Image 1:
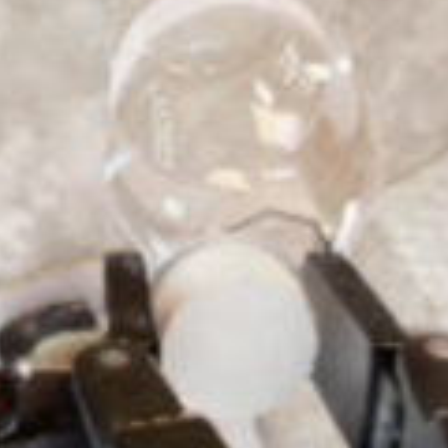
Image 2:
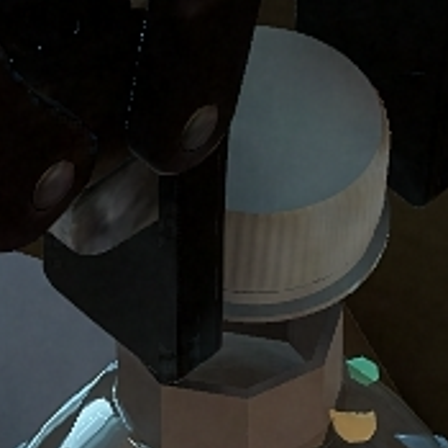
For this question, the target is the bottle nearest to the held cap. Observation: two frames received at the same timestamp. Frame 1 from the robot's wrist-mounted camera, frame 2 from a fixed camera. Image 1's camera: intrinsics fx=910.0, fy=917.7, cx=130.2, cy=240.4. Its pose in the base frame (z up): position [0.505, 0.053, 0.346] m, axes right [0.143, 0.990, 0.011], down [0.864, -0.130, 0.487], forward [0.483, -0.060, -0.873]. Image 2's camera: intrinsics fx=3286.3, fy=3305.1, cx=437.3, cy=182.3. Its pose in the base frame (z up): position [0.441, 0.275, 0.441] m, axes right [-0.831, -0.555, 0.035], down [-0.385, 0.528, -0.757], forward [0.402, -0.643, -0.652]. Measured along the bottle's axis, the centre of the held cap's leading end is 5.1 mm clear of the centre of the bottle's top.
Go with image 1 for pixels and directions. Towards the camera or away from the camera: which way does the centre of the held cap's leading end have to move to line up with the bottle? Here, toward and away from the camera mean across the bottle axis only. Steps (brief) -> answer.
Image 1: leading end at [223, 309], bottle at [272, 266]
Image 2: leading end at [249, 214], bottle at [230, 319]
Let g be the gap along the axis, d the offset away from image 1's camera, and s the offset to the right in image 1
s ≈ -10.7 mm
In image 1 it looks 5.3 mm out along the axis: 0.53 g + 0.85 d + 0.05 s = 5.3
In image 2 it looks 2.2 mm across the axis (right is positive): -0.86 d - 0.51 s = 2.2
Solving: g = 4.9 mm, d = 3.8 mm
So: Towards

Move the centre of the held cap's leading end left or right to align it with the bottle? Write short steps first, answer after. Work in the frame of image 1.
Leading end at [223, 309], bottle at [272, 266]
Gap along the axis ≈ 5.1 mm
Pushed straight on, it lands at [221, 295]
Its miss has a component of 56.6 px left
Scale that way ≈ 5.3 px/mm
Offset = 56.6 / 5.3 = 10.7 mm
So: Right

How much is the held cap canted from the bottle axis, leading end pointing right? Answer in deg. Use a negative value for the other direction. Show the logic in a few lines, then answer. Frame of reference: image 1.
Leading end at [223, 309]
10 mm back along its center line: [233, 334]
If it were straight, that would be at [229, 341]
The difference has a component of 5.2 px right
At about 5.68 px/mm, that's 5.2 / 5.68 = 0.9 mm
Its back end leans asin(0.9 / 10) = 5° that way, so its leading end points left
So: -5

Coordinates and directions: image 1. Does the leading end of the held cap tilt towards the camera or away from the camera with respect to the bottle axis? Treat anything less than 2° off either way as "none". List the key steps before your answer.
If it were straight, the held cap would be seen about 34° from end-on
It's seen about 28° from end-on
Its back end leans 34 - 28 = 6° towards the camera, so its leading end points away from the camera
So: Away
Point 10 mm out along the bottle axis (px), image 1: [280, 295]
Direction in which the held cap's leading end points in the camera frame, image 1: [-0.07, -0.37, 0.93]
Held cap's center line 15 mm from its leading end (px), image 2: [256, 121]
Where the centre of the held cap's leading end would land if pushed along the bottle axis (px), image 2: [249, 249]

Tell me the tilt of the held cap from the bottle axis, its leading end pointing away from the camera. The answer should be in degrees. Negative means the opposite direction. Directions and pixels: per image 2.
8

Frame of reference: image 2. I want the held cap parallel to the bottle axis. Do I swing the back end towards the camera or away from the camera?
Away

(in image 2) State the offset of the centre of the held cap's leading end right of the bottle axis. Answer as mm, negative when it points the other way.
2.2
